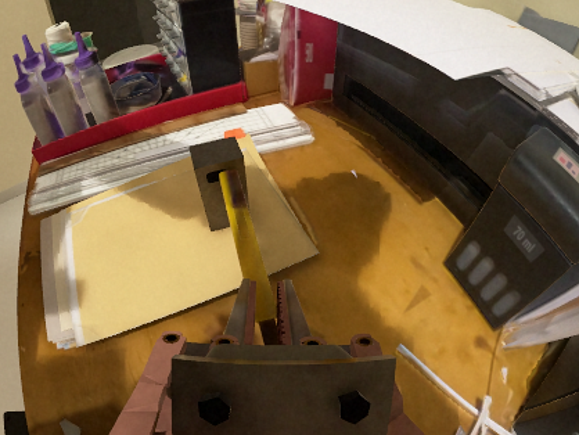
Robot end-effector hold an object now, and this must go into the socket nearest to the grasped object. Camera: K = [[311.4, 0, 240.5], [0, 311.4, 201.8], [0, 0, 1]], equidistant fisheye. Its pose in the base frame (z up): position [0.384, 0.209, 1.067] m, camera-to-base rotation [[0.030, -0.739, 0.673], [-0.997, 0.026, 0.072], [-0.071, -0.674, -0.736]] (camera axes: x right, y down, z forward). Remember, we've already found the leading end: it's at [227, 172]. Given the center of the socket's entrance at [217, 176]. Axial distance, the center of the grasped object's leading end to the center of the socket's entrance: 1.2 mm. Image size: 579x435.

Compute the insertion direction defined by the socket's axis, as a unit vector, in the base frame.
[0.96, 0.28, 0.00]
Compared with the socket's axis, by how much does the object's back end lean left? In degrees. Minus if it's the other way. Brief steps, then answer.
Leading end at [227, 172]
50 mm back along its center line: [242, 228]
If it were straight, that would be at [245, 223]
The difference has a component of 4.8 px left
At about 1.59 px/mm, that's 4.8 / 1.59 = 3.0 mm
Its back end leans asin(3.0 / 50) = 3° that way, so its leading end points right
So: +3
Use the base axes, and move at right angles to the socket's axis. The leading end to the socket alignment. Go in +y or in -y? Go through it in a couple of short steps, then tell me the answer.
Move right ≈ -8.3 mm, along [0.28, -0.95, 0.12]
Move away from the camera ≈ 0.9 mm, along [0.04, -0.12, -0.99]
y: -8.3 × -0.95 + 0.9 × -0.12 = 7.8 mm
So: +y
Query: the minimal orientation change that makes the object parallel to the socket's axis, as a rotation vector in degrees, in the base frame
[-1, 5, 3]
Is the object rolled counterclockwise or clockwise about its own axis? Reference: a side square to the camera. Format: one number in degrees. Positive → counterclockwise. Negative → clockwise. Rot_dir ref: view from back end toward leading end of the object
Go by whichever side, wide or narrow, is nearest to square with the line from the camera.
-4
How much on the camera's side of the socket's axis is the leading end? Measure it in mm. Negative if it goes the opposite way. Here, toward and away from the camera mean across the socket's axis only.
+0.9
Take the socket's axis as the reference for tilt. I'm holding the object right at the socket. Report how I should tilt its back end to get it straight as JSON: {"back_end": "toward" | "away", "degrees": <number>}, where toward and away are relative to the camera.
{"back_end": "toward", "degrees": 4}
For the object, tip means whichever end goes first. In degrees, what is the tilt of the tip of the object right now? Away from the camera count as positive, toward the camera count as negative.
-4°
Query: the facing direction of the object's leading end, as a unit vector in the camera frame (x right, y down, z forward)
[-0.21, -0.77, 0.61]
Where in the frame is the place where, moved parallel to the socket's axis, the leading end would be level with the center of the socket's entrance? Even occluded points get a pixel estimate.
[227, 171]
